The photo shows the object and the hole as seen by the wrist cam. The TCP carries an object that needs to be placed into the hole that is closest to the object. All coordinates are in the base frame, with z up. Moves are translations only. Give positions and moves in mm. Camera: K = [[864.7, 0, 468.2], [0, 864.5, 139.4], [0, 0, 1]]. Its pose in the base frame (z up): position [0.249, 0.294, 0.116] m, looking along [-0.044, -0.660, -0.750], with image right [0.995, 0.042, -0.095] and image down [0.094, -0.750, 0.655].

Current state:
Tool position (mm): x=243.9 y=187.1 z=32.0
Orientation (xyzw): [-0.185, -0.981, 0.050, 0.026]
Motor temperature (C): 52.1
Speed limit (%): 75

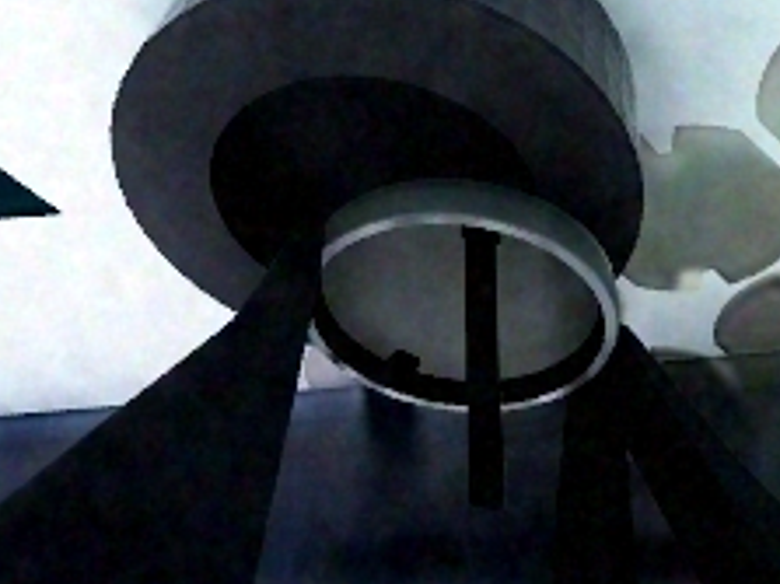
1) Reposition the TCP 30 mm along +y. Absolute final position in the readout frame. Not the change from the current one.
x=243.9 y=217.1 z=32.0
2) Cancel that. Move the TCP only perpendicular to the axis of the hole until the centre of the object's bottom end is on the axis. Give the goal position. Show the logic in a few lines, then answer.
Now at x=243.9 y=187.1 z=32.0
Move by x=-14.1 y=10.9 z=0.0
x: 243.9 - 14.1 = 229.8
y: 187.1 + 10.9 = 198.0
z: 32.0 + 0.0 = 32.0
Answer: x=229.8 y=198.0 z=32.0
